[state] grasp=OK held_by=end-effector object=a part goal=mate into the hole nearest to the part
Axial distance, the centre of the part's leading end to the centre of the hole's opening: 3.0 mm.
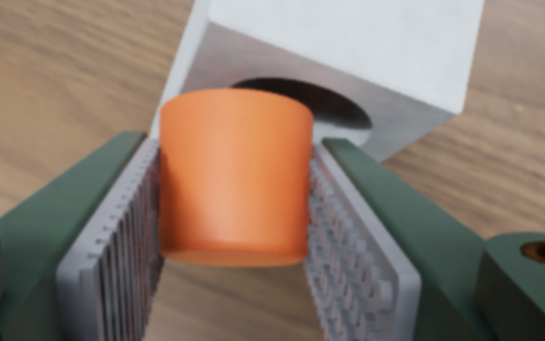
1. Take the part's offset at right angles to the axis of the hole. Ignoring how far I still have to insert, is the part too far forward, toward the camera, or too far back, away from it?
It's too far forward.
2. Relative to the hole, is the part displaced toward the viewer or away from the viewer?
Toward the viewer
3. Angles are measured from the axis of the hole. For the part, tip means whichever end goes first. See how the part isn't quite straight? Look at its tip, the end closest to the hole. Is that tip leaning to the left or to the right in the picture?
Left
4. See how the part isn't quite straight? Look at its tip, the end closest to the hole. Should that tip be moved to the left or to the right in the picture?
Right
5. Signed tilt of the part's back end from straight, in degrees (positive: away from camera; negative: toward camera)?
+4.6°
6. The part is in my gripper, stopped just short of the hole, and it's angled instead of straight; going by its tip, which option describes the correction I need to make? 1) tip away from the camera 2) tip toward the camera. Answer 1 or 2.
1
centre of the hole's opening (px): (296, 118)
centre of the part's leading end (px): (236, 117)
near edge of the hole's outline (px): (308, 82)
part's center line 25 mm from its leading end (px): (232, 257)
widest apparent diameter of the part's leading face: 153 px
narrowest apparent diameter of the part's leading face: 53 px
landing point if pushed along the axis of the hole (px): (240, 102)
